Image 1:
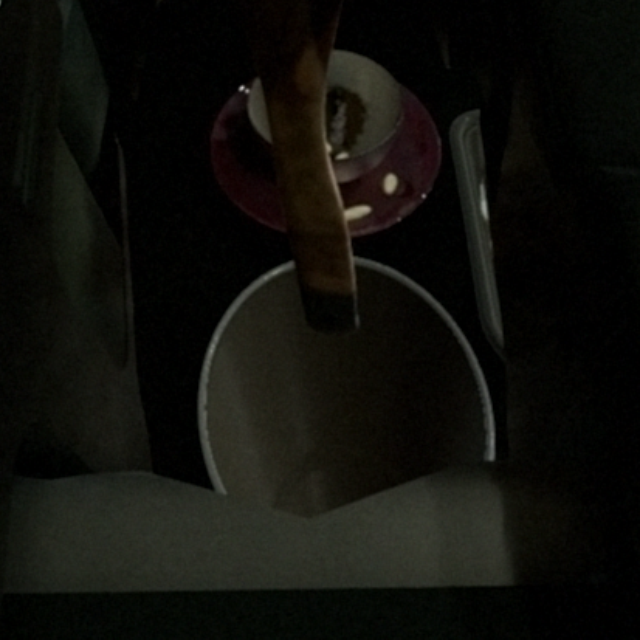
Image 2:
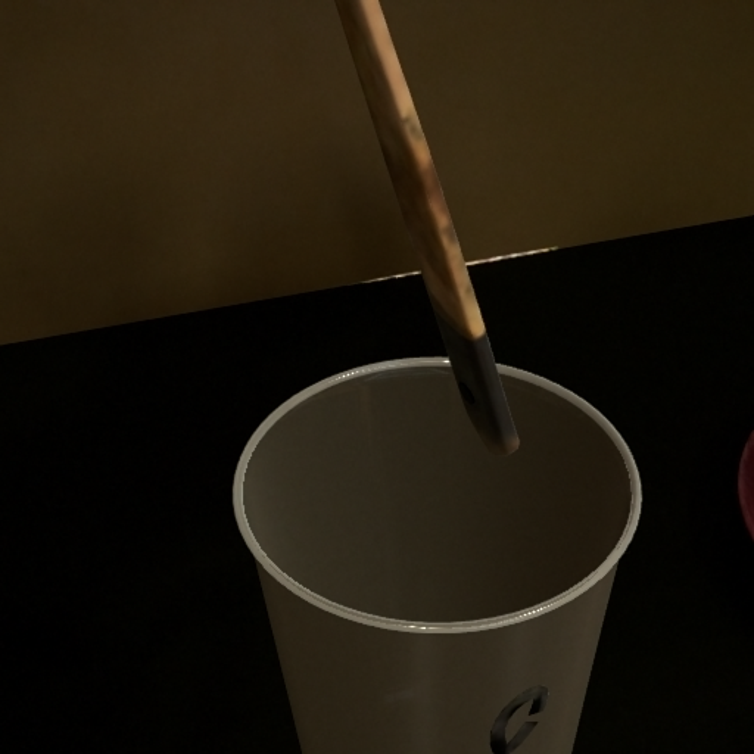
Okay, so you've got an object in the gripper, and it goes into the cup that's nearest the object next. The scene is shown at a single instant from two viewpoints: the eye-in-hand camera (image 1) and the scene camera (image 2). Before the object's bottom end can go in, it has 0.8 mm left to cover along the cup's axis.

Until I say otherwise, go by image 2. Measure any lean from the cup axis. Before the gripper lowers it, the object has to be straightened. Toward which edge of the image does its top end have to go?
Right

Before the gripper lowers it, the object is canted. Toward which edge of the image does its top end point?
Left

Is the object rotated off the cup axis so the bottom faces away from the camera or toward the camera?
Away

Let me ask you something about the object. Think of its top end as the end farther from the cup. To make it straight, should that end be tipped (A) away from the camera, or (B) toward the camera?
A

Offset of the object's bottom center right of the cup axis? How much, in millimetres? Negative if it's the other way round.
15.2

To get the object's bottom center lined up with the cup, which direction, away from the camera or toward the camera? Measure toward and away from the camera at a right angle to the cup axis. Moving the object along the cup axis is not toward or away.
Toward
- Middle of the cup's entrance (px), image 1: (339, 388)
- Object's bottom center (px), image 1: (335, 328)
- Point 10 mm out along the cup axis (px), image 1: (338, 371)
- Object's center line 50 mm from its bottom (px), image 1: (330, 278)
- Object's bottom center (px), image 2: (499, 445)
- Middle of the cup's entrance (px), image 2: (436, 477)
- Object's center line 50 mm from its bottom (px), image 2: (456, 301)
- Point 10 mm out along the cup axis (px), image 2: (436, 445)
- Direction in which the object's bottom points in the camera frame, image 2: [0.25, 0.67, 0.70]
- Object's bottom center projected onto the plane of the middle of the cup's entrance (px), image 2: (499, 447)
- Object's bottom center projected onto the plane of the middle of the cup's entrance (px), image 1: (335, 329)
